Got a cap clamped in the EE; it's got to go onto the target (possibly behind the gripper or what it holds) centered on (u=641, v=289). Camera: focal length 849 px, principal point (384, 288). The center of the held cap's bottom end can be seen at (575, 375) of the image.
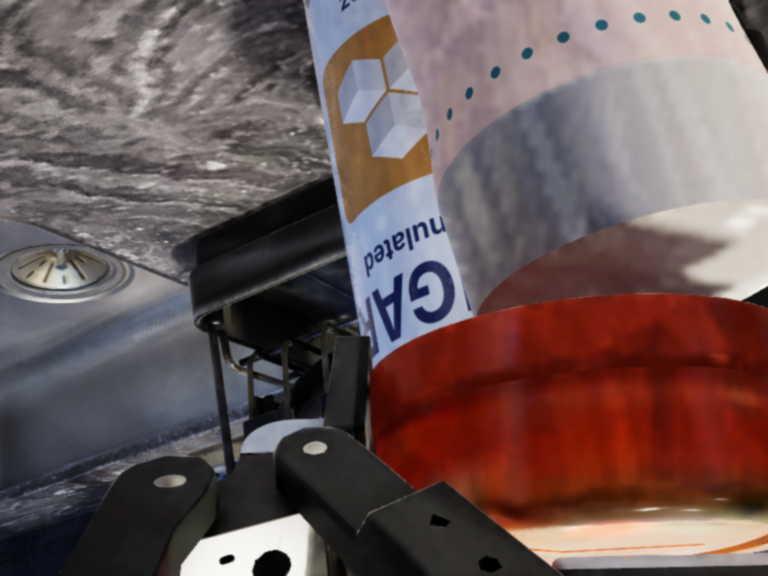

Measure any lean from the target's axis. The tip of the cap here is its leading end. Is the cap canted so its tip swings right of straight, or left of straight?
Right

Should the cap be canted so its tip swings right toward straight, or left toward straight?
Left

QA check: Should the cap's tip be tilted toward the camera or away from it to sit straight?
The tip should be tilted 3.5° toward the camera.

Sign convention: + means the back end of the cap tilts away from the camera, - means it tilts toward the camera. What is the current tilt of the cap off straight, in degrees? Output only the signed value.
-3.5
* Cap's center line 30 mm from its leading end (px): (599, 547)
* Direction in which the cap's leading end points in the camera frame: [-0.04, -0.91, 0.42]
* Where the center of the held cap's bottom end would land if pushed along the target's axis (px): (557, 310)
